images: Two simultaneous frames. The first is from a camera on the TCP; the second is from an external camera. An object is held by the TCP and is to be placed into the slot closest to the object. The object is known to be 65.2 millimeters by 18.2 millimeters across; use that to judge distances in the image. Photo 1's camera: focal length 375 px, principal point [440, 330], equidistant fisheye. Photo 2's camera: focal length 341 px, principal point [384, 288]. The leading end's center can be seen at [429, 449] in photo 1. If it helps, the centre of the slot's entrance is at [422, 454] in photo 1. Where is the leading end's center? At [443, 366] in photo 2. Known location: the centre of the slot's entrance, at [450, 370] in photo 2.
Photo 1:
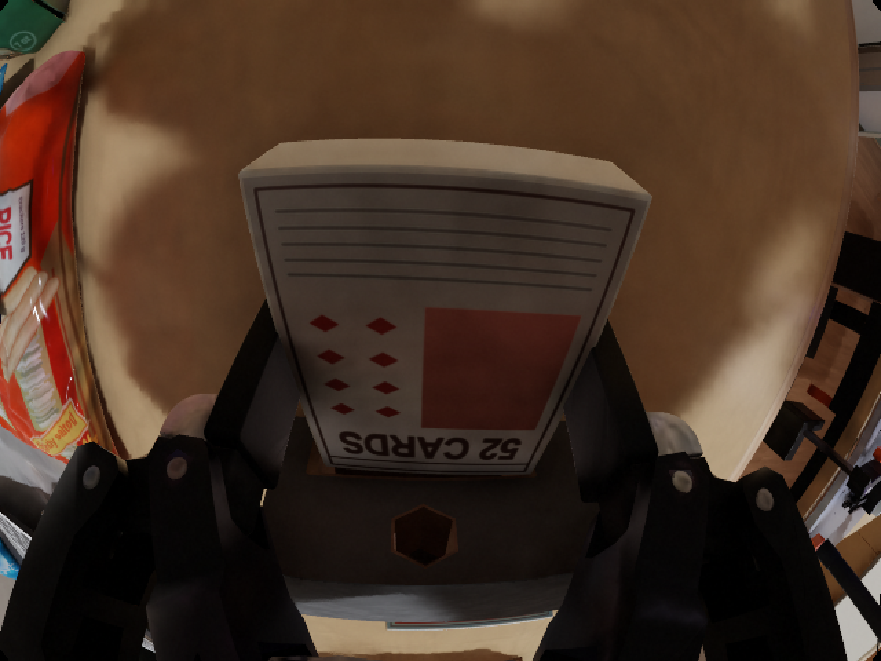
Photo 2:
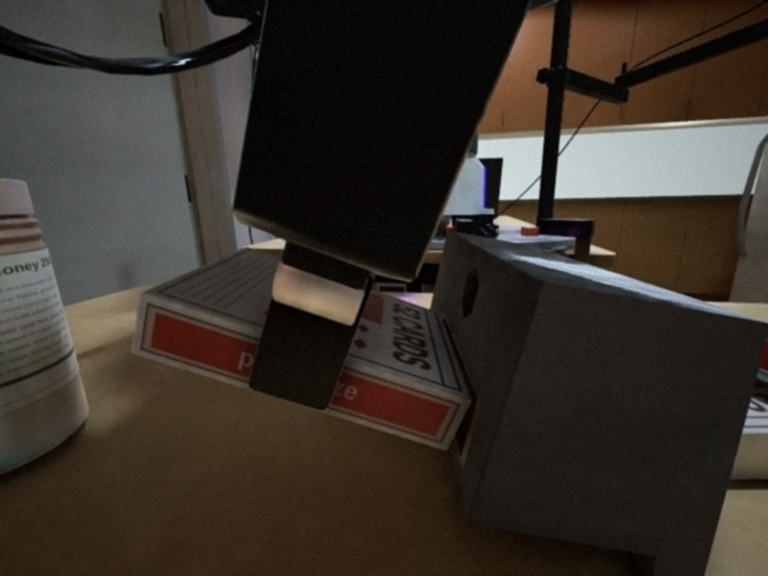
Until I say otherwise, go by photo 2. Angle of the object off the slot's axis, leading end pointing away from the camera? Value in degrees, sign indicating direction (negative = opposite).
5
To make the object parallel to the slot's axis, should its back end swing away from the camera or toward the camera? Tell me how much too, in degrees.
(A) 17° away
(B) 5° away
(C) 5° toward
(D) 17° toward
B
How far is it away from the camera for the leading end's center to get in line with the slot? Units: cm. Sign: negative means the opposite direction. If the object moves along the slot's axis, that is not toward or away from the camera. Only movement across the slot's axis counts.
-0.2
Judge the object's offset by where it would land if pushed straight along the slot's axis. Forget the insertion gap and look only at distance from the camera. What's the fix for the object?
Move it toward the camera.
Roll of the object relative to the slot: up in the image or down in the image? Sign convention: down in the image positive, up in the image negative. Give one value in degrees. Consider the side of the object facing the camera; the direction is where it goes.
3
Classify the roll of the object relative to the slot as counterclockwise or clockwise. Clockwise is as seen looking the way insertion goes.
Clockwise
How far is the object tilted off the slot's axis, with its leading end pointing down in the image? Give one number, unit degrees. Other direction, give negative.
8
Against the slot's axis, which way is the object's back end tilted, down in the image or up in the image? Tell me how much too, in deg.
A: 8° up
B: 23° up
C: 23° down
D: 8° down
A
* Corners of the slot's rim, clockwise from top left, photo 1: [326, 428], [515, 432], [526, 475], [316, 472]
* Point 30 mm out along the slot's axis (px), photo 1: [426, 385]
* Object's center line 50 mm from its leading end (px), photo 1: [436, 335]
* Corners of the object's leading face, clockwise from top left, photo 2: [440, 312], [473, 400], [446, 452], [425, 346]
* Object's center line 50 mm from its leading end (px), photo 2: [312, 323]
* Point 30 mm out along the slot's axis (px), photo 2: [368, 355]
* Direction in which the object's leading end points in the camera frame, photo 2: [0.94, 0.32, 0.07]
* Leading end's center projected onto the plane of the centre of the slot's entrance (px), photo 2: [449, 367]
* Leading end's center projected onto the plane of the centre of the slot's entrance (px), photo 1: [428, 454]
